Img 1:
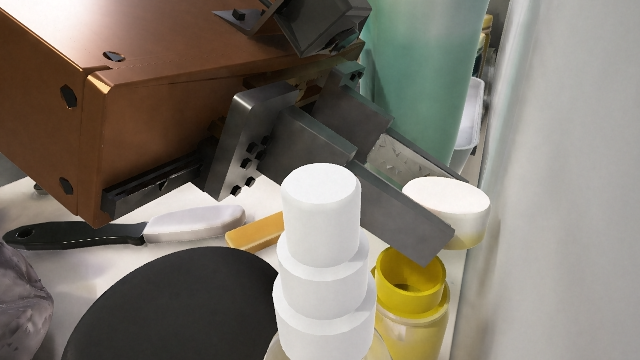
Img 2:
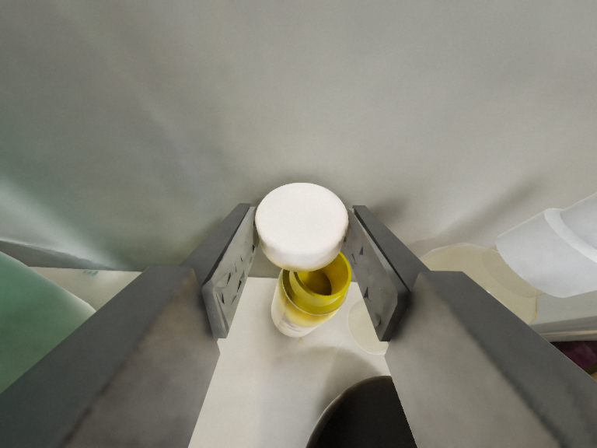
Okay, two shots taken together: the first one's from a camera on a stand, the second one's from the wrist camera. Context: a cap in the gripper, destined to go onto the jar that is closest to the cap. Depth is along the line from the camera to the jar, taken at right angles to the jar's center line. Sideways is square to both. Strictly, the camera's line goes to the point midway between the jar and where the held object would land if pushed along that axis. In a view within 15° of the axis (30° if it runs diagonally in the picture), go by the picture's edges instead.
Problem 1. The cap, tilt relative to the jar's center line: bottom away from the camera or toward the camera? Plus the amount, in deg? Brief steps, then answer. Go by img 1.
Bottom at x=439, y=226
10 mm back along its center line: x=444, y=203
If it were straight, that would be at x=443, y=205
The difference has a component of 2.8 px away from the camera
At about 1.64 px/mm, that's 2.8 / 1.64 = 1.7 mm
Its tail end leans asin(1.7 / 10) = 10° that way, so its bottom points toward the camera
Answer: toward, 10°

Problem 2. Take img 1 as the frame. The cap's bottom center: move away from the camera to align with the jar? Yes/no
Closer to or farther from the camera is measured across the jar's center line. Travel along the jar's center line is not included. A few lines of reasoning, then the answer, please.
Img 1: bottom at x=439, y=226, jar at x=410, y=267
Img 2: bottom at x=301, y=235, jar at x=322, y=268
Let g be the gap along the axis, d the offset away from img 1's camera, and s the offset to the right in img 1
s ≈ 7.6 mm
In img 1 it looks 17.0 mm out along the axis: 0.69 g + 0.72 d - 0.03 s = 17.0
In img 2 it looks 5.6 mm out along the axis: 0.5 g - 0.55 d + 0.67 s = 5.6
Solving: g = 13.3 mm, d = 11.2 mm
Answer: no

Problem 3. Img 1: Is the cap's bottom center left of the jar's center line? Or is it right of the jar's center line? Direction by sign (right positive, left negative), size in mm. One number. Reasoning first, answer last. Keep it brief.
Bottom at x=439, y=226, jar at x=410, y=267
Gap along the axis ≈ 13.2 mm
Pushed straight on, it lands at x=434, y=251
Its miss has a component of 20.8 px right
Scale that way ≈ 2.72 px/mm
Offset = 20.8 / 2.72 = 7.6 mm
Answer: 7.6
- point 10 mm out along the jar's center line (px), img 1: x=413, y=248
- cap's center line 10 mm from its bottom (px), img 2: x=301, y=219
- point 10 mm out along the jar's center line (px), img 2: x=329, y=257
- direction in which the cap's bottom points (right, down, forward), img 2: [-0.01, 0.61, 0.79]
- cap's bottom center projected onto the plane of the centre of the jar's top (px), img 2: x=295, y=252
